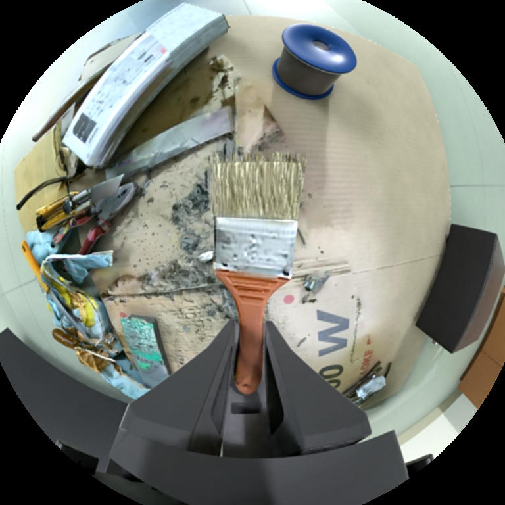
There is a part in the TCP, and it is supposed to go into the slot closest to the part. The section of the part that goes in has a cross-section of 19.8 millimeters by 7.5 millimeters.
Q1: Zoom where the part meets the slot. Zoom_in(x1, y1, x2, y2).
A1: zoom_in(190, 320, 310, 440)
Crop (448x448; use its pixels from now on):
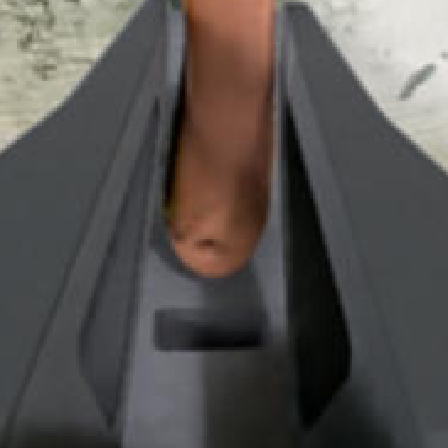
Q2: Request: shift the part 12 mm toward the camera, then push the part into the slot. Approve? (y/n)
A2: No. Twist the part 11° counterclockwise, as seen from its rear end. Then make that move, and guide it straight in.
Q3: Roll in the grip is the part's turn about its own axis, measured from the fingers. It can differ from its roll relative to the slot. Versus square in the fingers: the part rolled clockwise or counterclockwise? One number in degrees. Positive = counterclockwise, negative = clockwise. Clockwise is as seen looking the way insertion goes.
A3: -6
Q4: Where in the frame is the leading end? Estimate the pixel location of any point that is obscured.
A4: [213, 266]
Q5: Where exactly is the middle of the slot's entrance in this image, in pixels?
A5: [211, 328]
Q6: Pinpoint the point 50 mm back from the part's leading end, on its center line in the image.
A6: [220, 96]
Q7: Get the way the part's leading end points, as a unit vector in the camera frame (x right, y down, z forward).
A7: [-0.04, 0.97, 0.24]
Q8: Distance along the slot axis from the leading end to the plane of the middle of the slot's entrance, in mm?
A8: 6 mm
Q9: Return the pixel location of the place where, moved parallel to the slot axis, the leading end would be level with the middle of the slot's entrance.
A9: [212, 280]
